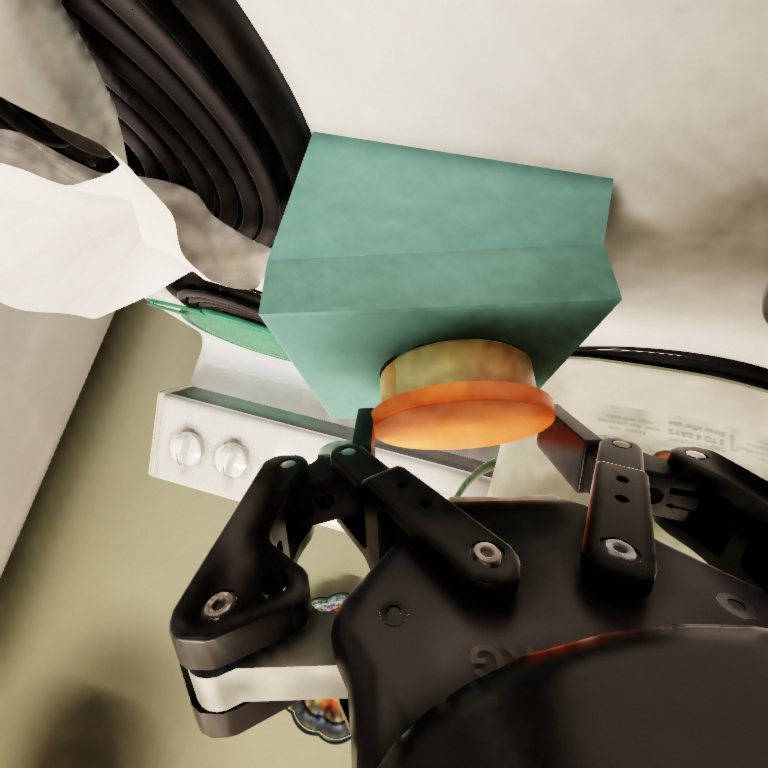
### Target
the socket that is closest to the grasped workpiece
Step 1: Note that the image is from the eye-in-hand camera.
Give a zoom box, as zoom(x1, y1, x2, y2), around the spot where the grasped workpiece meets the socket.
zoom(310, 200, 610, 500)
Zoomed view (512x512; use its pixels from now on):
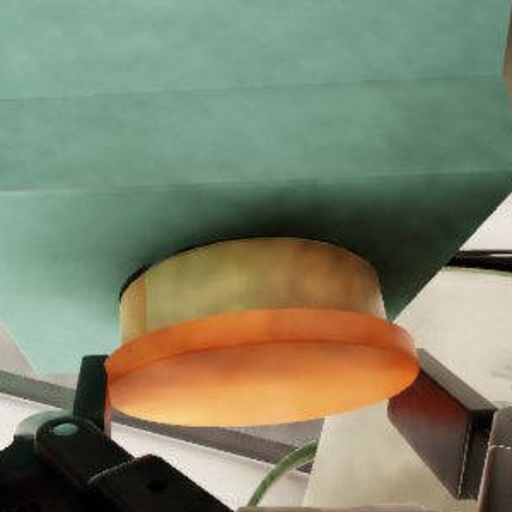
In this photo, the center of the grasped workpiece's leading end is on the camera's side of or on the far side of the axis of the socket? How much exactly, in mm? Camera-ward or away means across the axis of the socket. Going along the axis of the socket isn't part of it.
Camera's side, 4 mm
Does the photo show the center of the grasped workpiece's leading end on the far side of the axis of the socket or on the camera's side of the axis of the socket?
Camera's side
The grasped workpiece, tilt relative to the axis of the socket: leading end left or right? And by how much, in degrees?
Left, 1°
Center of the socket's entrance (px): x=244, y=299
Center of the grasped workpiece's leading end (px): x=244, y=297
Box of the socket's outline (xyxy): [119, 235, 379, 342]
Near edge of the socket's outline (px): x=238, y=236
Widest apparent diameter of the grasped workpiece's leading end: 254 px
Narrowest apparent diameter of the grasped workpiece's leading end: 103 px
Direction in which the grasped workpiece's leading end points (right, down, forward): [-0.02, -0.92, 0.39]
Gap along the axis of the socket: 1 mm
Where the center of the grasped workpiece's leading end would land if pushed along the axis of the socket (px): x=243, y=294
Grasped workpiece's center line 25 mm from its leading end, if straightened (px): x=251, y=385
